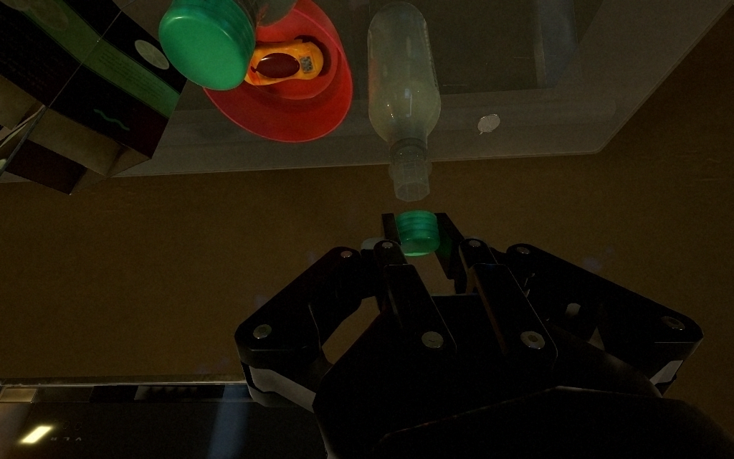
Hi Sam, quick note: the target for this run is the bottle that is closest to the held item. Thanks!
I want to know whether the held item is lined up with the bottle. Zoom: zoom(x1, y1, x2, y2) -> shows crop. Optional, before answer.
zoom(360, 170, 470, 280)
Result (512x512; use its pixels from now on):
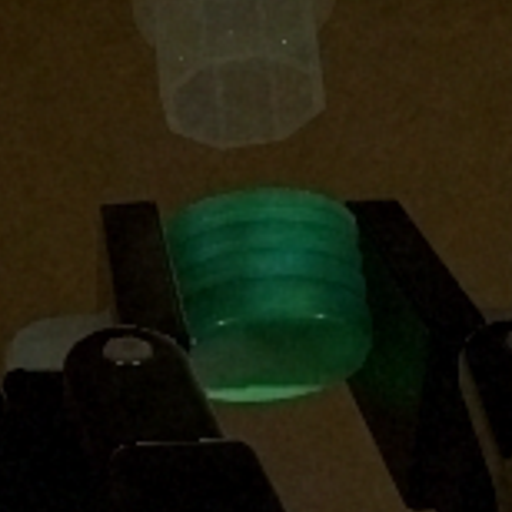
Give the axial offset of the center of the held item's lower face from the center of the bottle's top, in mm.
13.0
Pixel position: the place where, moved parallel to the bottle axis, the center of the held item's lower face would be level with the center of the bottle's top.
(243, 150)
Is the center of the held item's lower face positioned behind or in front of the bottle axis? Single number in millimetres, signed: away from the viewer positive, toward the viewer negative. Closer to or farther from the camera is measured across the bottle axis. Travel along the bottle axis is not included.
10.6
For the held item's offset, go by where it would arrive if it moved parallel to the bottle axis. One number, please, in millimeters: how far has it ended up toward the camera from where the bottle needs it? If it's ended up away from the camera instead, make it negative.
-10.6 mm
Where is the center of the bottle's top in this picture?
(243, 101)
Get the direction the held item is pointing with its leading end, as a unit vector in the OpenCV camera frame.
[-0.03, -0.89, 0.45]
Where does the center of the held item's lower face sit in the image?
(252, 238)
